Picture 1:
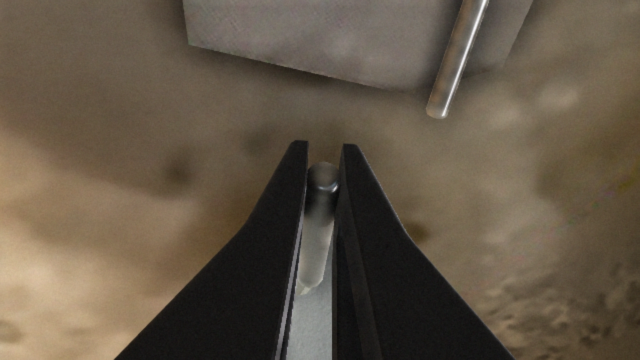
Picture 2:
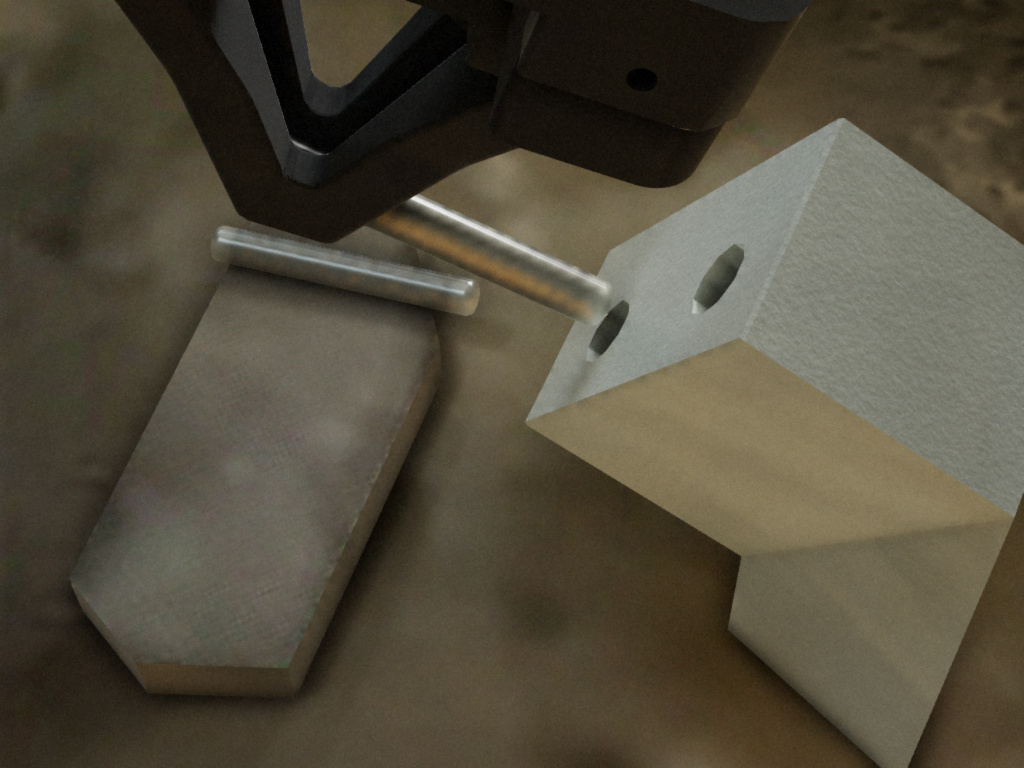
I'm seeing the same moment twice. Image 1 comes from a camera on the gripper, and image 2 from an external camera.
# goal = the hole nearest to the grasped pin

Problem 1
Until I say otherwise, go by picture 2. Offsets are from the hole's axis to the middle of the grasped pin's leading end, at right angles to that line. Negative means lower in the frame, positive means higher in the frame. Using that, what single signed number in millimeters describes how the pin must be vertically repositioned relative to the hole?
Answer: -2.7 mm

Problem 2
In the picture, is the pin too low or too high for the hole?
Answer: It's too high in the picture.

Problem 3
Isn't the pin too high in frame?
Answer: Yes

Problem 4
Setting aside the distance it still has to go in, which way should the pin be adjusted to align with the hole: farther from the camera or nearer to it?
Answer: Nearer

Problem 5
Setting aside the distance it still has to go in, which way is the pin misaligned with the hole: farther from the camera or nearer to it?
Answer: Farther

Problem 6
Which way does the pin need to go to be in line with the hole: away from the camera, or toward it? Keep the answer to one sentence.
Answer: It needs to go toward the camera.

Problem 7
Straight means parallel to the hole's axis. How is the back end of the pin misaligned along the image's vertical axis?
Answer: Tilted down

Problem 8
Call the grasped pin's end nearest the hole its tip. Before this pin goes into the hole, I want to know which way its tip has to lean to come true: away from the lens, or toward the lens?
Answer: Toward the lens

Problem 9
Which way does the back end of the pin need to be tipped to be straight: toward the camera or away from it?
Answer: The back end needs to be tipped away from the camera.
